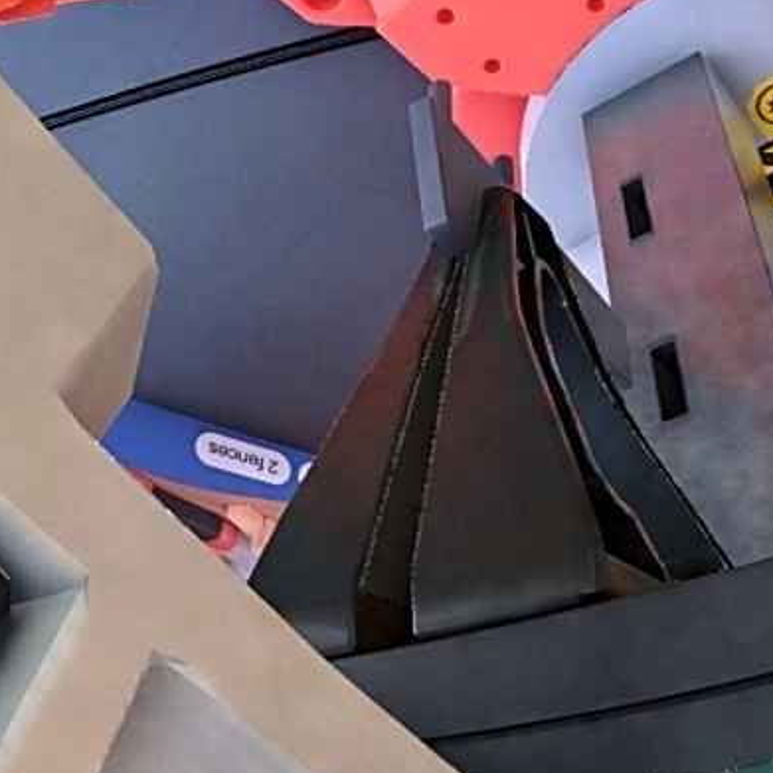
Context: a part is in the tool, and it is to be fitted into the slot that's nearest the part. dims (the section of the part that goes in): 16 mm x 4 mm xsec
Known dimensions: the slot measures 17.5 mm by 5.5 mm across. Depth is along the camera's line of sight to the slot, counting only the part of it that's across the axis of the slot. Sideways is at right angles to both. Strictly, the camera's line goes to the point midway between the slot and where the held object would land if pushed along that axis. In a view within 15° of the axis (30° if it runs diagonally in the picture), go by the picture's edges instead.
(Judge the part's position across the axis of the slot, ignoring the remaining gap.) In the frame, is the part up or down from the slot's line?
It's down from the line in the frame.

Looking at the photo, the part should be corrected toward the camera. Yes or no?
Yes

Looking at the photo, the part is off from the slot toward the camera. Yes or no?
No

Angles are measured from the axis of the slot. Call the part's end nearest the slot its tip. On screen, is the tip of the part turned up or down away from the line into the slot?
down

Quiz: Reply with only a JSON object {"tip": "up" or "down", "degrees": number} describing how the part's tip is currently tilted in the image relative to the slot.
{"tip": "down", "degrees": 3}

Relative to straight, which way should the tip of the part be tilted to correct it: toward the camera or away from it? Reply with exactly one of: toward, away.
toward

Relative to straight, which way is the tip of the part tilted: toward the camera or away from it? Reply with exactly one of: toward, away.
away

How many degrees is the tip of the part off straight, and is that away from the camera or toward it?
4°, away from the camera
